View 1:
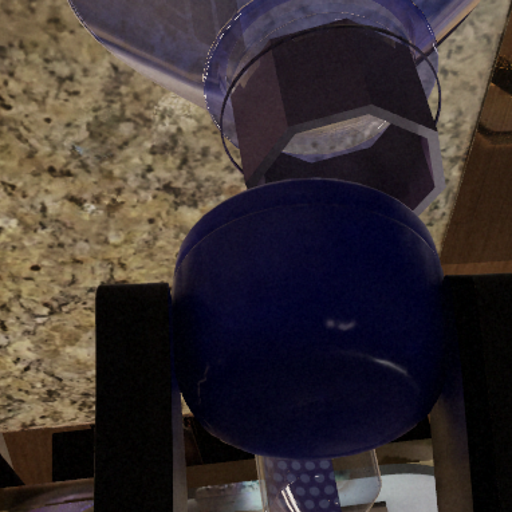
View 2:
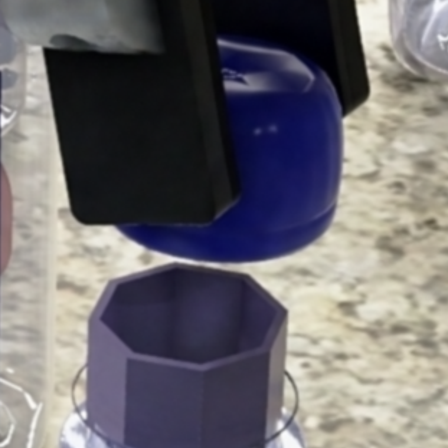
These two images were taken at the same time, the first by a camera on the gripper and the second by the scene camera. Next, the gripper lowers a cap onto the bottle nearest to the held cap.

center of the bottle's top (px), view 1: [348, 185]
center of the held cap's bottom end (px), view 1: [306, 262]
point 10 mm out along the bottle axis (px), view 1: [363, 243]
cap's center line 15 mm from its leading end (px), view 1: [313, 366]
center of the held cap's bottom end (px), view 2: [216, 214]
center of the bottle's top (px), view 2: [188, 315]
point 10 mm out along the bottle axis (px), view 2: [191, 251]
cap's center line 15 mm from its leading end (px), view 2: [224, 110]
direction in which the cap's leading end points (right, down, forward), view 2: [-0.06, 0.87, 0.50]
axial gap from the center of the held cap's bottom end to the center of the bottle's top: 11.8 mm
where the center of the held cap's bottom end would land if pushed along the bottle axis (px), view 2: [212, 289]
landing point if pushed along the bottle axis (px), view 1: [291, 192]
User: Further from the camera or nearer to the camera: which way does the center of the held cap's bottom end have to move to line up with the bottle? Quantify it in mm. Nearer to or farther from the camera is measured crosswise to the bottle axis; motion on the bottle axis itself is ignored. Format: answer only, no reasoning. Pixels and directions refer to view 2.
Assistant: 6.6 mm nearer
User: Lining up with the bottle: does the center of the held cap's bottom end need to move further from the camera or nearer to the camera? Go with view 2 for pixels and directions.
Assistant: nearer
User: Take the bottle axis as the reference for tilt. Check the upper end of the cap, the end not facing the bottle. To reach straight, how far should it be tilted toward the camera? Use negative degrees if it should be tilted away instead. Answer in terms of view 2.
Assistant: 6°
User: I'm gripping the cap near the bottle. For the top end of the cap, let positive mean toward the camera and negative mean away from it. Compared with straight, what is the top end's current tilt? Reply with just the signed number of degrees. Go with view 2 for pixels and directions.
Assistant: -6
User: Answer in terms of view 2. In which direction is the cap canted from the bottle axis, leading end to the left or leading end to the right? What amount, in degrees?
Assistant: 1° left
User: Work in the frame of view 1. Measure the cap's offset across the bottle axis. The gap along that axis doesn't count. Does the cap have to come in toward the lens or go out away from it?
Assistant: out
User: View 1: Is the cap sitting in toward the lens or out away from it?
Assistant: in
